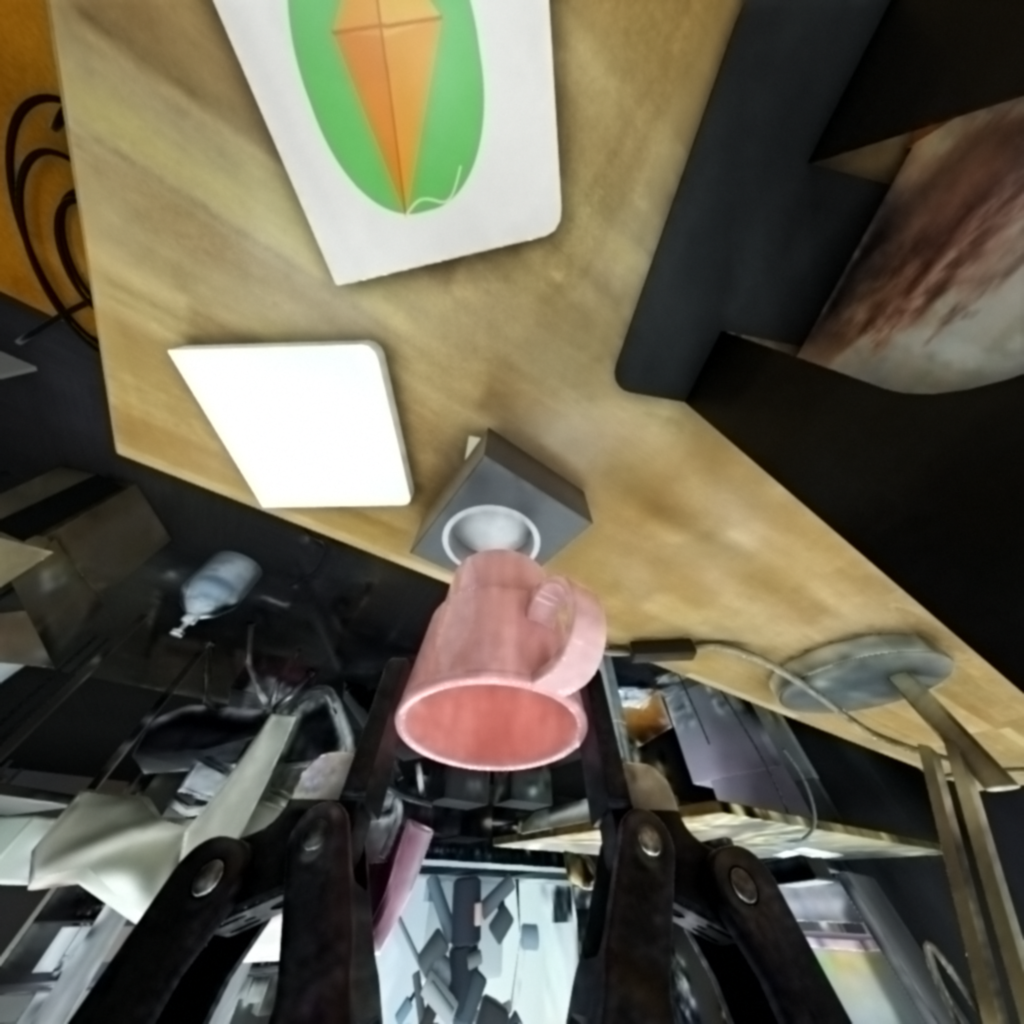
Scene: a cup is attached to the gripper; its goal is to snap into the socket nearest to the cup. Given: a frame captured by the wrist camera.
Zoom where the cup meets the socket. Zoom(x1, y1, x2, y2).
zoom(330, 380, 730, 780)
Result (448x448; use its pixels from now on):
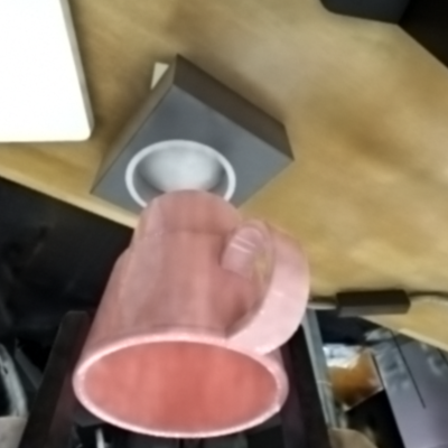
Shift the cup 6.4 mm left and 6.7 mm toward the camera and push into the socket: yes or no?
No. That move goes the wrong way. Swing the cup's rear end 6 deg away from the camera, pivoting on its leading end. Shift the cup 6.4 mm left and 6.7 mm away from the camera. Then slide it straight in.
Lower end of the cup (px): [190, 228]
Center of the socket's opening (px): [180, 183]
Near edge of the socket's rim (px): [182, 145]
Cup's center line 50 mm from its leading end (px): [183, 341]
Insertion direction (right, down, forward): [0.01, -0.63, 0.78]
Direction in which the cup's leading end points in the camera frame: [0.01, -0.54, 0.84]
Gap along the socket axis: 34.9 mm
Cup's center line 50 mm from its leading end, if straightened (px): [184, 349]
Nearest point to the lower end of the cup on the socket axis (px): [175, 237]
